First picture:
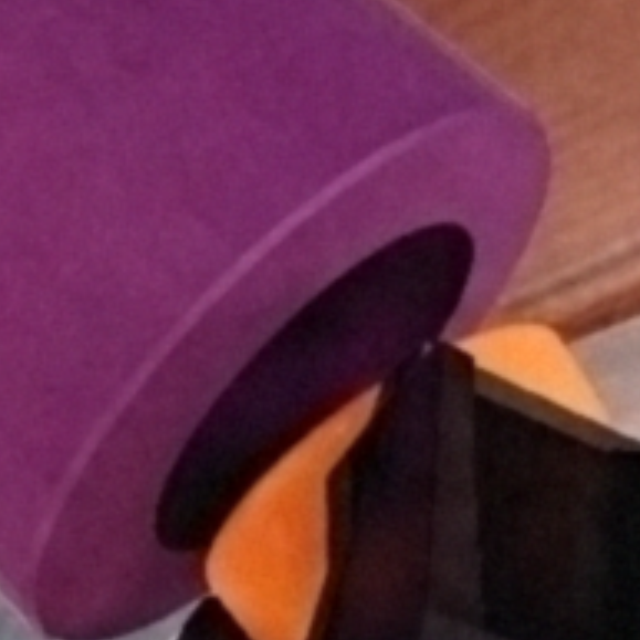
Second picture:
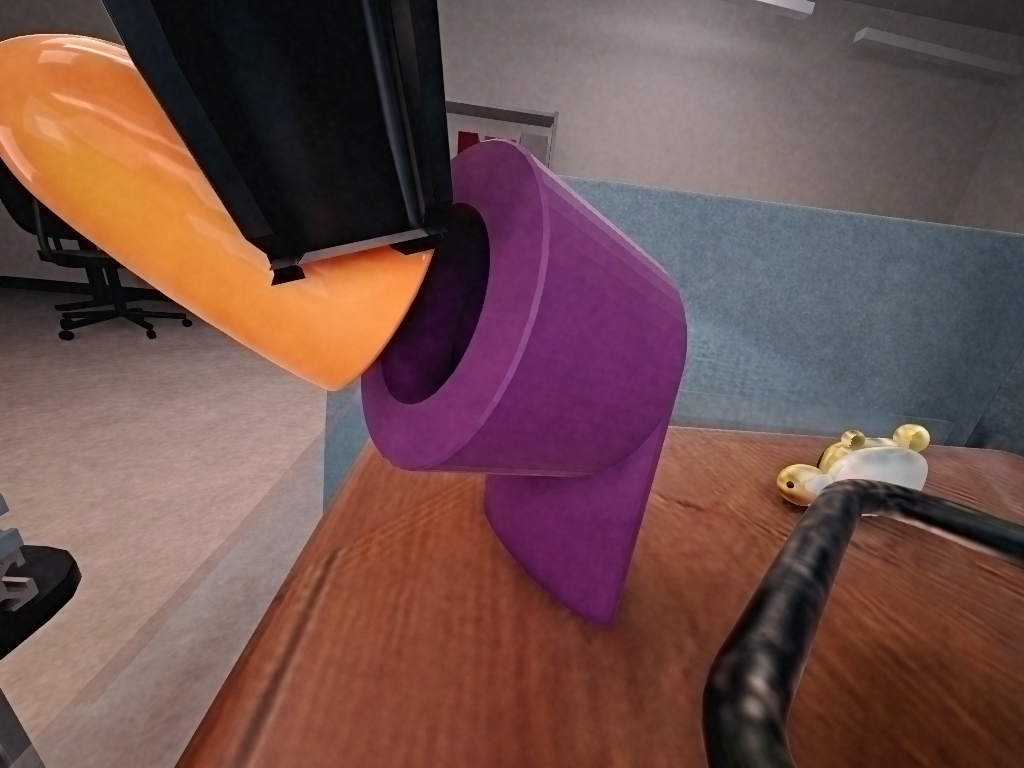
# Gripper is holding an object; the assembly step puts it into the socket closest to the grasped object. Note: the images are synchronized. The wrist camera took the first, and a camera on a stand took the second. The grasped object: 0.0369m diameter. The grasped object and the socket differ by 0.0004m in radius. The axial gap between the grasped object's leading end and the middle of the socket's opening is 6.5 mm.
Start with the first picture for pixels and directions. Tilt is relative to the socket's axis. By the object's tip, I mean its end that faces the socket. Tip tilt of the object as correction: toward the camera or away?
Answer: As correction, the tip should be tilted 5° toward the camera.
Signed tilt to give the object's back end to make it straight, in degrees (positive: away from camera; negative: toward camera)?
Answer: +5°
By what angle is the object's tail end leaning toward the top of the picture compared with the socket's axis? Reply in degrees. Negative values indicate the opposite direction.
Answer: -10
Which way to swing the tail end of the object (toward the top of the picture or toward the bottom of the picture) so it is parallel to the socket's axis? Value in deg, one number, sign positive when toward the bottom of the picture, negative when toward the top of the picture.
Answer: -10
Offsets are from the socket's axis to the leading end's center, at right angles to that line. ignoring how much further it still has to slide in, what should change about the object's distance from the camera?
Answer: make it closer
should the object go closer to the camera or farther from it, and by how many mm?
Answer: closer to the camera, 2.5 mm
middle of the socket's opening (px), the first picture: [327, 392]
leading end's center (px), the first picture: [382, 448]
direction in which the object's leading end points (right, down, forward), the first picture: [-0.59, -0.75, 0.30]
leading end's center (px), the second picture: [385, 298]
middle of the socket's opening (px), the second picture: [425, 303]
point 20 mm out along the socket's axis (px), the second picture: [305, 259]
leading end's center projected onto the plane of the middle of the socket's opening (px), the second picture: [418, 310]
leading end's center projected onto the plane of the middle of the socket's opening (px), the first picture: [331, 400]
